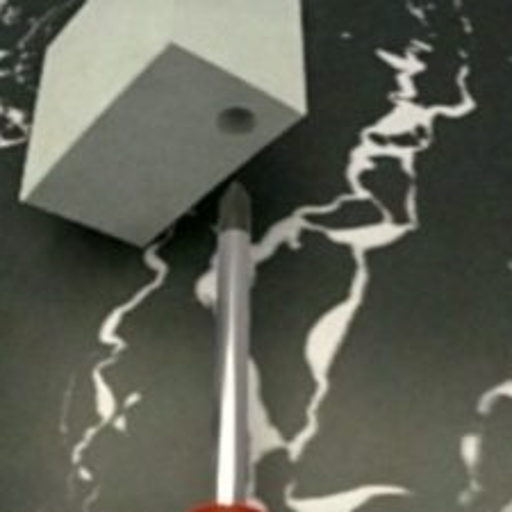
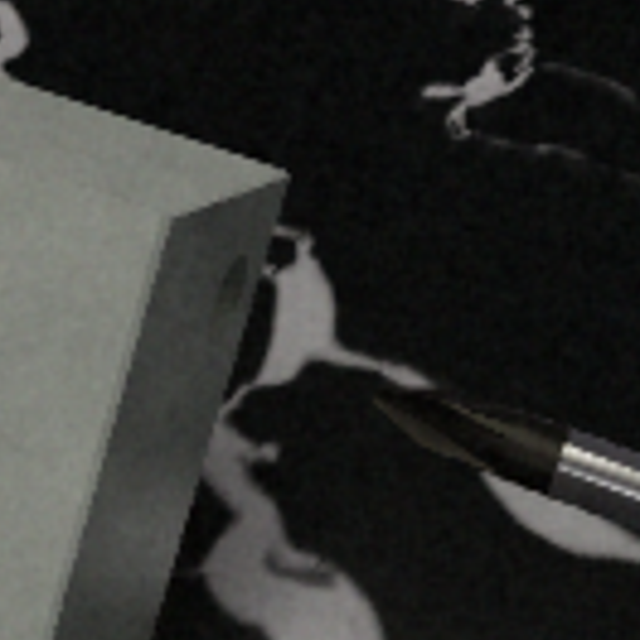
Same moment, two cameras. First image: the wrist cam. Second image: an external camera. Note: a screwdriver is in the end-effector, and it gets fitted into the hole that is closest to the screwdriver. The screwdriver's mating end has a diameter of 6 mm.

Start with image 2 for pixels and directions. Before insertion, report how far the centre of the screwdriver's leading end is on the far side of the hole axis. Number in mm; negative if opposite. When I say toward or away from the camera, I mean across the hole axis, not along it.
4.2
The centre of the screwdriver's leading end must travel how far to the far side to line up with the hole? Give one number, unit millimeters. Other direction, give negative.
-4.2
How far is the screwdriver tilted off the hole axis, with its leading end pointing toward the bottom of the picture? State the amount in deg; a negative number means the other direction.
-1
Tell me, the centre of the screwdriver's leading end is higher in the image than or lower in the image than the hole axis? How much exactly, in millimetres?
Lower, 3.2 mm
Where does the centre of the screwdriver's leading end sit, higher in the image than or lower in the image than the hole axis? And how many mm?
Lower, 3.2 mm
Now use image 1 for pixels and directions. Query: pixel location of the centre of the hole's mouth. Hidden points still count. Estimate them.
[236, 121]
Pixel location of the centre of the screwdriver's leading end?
[235, 183]
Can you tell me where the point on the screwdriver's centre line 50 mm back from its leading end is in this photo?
[230, 380]
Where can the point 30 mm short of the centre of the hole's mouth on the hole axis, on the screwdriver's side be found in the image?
[235, 222]
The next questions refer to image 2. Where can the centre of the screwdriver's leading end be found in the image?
[376, 394]
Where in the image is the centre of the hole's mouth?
[227, 300]
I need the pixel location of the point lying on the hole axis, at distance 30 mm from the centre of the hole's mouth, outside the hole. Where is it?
[575, 424]
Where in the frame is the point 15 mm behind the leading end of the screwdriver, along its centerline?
[548, 458]
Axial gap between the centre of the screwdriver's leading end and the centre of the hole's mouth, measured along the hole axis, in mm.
13.9 mm
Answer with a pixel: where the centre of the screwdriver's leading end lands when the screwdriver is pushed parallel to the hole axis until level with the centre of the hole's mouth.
[225, 339]
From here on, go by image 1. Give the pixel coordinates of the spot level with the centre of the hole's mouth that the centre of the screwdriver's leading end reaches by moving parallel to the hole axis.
[235, 138]
